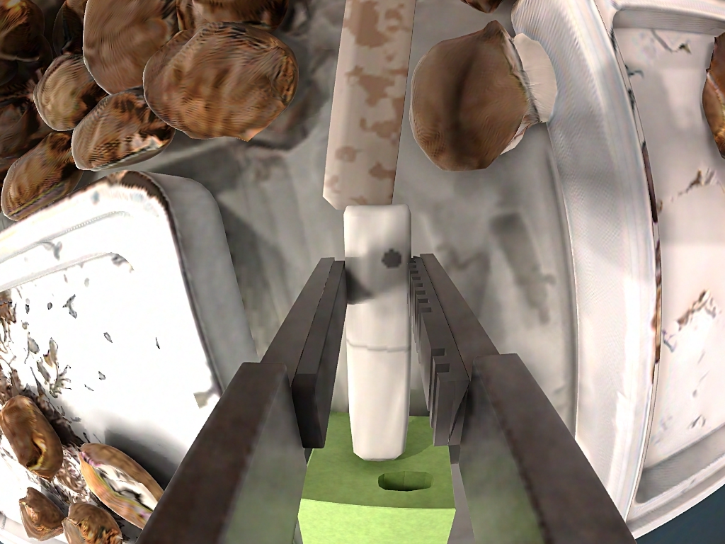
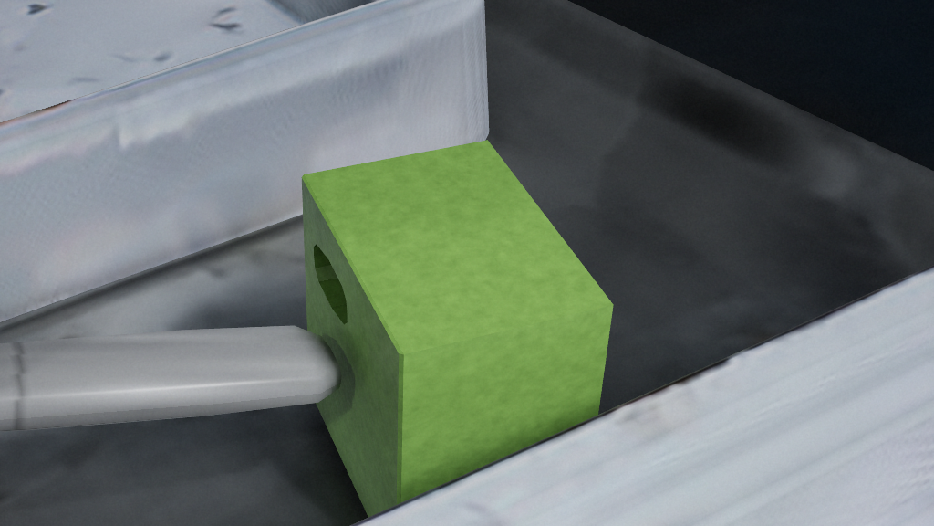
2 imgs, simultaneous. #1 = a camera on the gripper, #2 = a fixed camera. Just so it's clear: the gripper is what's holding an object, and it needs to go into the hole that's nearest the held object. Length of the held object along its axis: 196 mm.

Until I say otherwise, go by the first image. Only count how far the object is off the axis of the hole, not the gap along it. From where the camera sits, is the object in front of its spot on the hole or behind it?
behind
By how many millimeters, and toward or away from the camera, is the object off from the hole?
10 mm away from the camera.
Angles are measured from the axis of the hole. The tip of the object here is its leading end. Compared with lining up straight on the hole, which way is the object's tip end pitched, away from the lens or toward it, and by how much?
Away from the lens, 12°
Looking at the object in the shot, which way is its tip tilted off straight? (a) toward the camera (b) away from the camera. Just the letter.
b
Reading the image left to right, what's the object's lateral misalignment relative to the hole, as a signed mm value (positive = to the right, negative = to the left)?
-11 mm
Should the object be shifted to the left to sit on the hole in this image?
No
